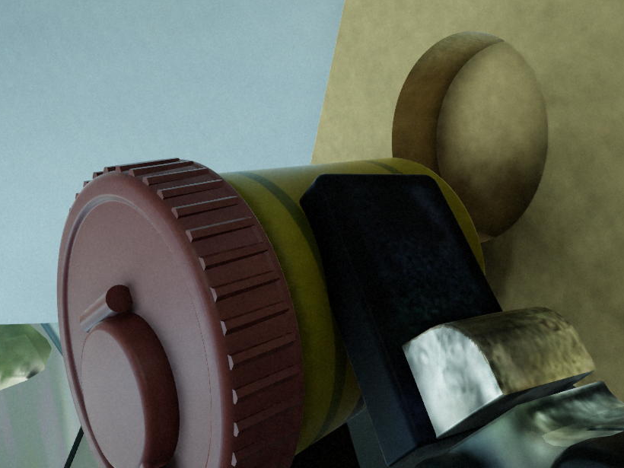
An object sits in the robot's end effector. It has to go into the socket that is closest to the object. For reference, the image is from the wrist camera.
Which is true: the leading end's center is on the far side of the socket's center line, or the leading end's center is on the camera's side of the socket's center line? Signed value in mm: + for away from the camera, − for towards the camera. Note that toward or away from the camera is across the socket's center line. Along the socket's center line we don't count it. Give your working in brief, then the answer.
Leading end at [406, 257], socket at [461, 136]
Gap along the axis ≈ 9.3 mm
Pushed straight in, it lands at [441, 253]
Its miss has a component of 23.1 px away from the camera
Scale that way ≈ 3.69 px/mm
Offset = 23.1 / 3.69 = 6.3 mm
Answer: 6.3

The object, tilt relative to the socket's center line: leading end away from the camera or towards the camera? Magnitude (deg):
5° away

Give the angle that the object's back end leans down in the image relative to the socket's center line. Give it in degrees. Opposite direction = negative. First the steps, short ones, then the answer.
Leading end at [406, 257]
50 mm back along its center line: [157, 340]
If it were straight, that would be at [142, 282]
The difference has a component of 56.4 px down in the image
At about 7.45 px/mm, that's 56.4 / 7.45 = 7.6 mm
Its back end leans asin(7.6 / 50) = 9° that way, so its leading end points up in the image
Answer: 9

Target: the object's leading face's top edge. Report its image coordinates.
[393, 156]

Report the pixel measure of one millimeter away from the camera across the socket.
3.8

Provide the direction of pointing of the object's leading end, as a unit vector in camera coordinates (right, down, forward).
[0.69, -0.07, 0.72]

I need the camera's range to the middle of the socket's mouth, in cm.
13.7 cm

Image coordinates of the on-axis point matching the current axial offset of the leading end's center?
[426, 134]
